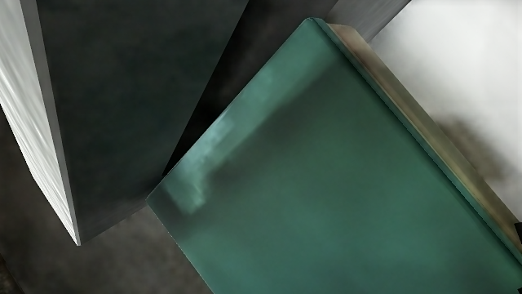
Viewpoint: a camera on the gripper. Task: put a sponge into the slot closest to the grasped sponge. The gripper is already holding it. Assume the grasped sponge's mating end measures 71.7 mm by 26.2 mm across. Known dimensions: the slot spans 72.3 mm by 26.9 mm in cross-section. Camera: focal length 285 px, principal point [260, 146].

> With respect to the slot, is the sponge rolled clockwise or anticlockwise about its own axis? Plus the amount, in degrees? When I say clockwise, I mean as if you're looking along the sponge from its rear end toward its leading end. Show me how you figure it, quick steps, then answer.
Across its leading end, its midline runs from [173, 182] to [329, 14]
Matched to the slot, that would run from [193, 171] to [308, 17]
So it's rolled about 14° clockwise
=> clockwise, 14°

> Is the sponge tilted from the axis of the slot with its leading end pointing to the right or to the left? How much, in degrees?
left, 1°

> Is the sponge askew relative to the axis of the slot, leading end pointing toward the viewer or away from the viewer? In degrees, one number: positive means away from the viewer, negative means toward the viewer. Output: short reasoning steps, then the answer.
Leading end at [230, 121]
50 mm back along its center line: [349, 273]
If it were straight, that would be at [348, 278]
The difference has a component of 2.8 px away from the viewer
At about 1.75 px/mm, that's 2.8 / 1.75 = 1.6 mm
Its rear end leans asin(1.6 / 50) = 2° that way, so its leading end points toward the viewer
=> -2

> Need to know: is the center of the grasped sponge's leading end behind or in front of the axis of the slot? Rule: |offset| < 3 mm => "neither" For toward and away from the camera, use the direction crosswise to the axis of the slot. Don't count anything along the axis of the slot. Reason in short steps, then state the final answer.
Leading end at [230, 121], slot at [245, 86]
Gap along the axis ≈ 0.6 mm
Pushed straight in, it lands at [228, 120]
Its miss has a component of 16.4 px away from the viewer
Scale that way ≈ 1.12 px/mm
Offset = 16.4 / 1.12 = 14.6 mm
=> behind

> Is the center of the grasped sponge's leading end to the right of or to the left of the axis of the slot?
left

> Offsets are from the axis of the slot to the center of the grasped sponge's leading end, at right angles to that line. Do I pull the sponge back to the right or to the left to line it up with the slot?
right

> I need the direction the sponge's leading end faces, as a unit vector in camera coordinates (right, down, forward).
[-0.62, -0.78, 0.07]

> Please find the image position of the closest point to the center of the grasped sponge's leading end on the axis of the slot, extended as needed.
[246, 88]
